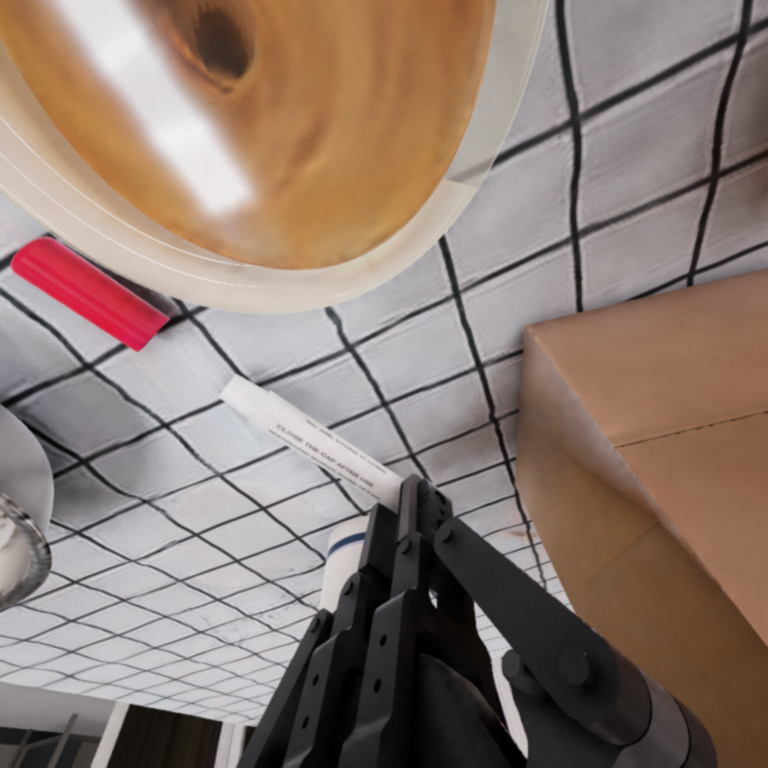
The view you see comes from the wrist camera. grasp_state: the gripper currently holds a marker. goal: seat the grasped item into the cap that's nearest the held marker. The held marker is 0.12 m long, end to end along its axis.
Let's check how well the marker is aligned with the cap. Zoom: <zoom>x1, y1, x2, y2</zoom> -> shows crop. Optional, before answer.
<zoom>100, 260, 370, 530</zoom>
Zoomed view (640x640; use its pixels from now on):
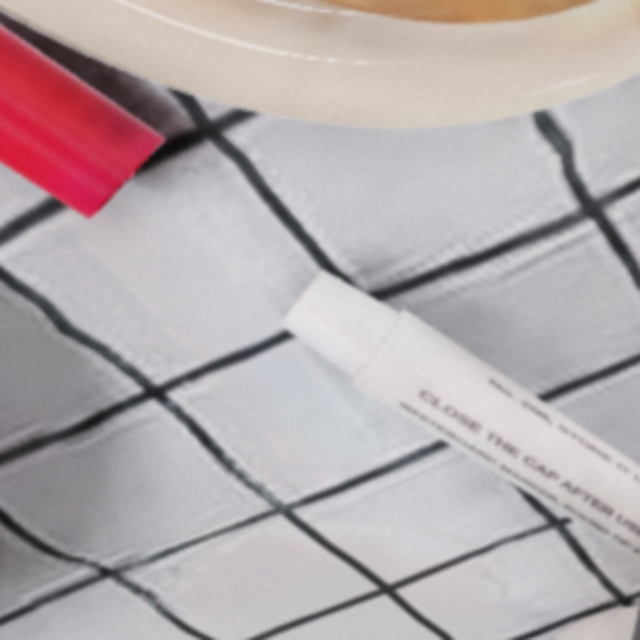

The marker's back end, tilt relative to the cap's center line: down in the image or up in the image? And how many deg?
1.0 degrees up

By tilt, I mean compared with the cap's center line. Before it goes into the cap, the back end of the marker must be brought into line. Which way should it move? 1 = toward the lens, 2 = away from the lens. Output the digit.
2
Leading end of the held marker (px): (301, 296)
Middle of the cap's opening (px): (128, 178)
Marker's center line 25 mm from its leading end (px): (431, 380)
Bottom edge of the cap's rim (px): (95, 213)
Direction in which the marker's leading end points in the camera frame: [-0.75, -0.58, -0.31]
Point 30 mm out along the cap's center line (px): (302, 295)
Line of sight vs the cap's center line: 89.1 degrees
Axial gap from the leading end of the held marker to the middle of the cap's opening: 0.0289 m
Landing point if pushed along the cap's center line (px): (126, 179)
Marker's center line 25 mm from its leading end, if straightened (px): (423, 377)
